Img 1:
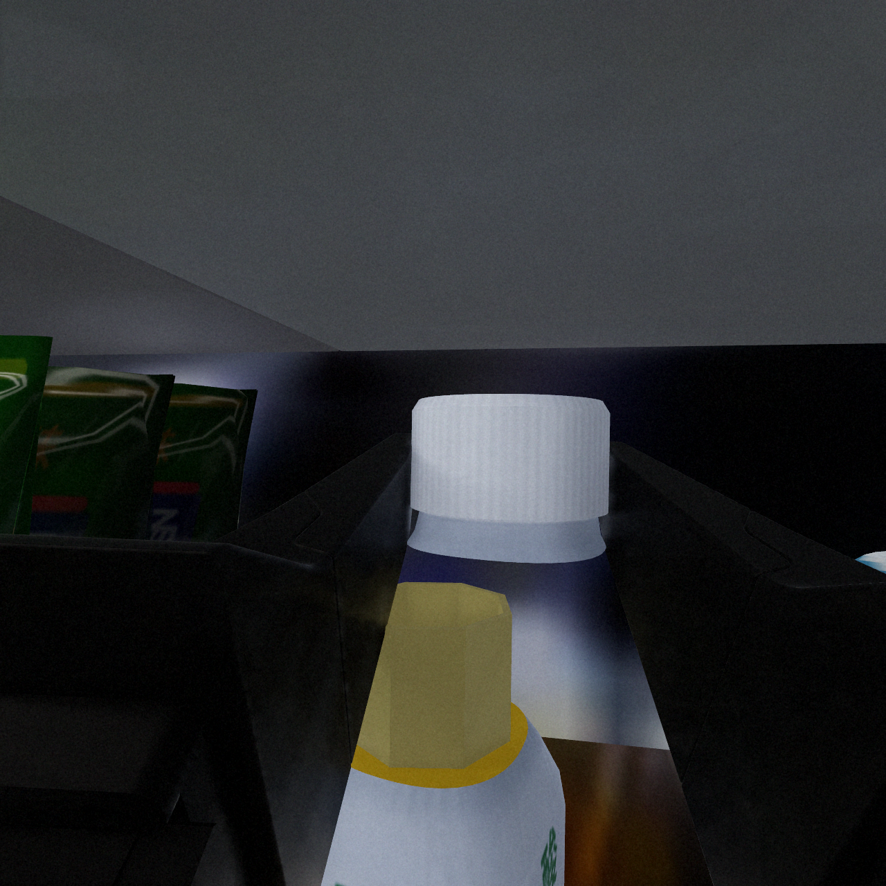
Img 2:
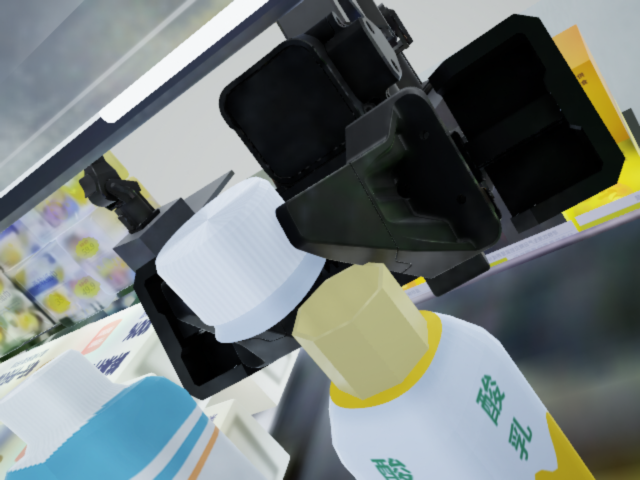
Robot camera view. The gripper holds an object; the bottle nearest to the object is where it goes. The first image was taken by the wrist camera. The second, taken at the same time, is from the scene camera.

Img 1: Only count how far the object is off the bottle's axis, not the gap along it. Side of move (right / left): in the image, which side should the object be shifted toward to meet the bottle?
Left
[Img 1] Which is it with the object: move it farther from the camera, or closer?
Move it closer to the camera, 1 mm.
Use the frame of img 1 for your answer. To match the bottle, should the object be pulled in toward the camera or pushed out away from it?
Pulled in
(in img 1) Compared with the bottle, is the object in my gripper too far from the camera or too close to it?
It's too far from the camera.
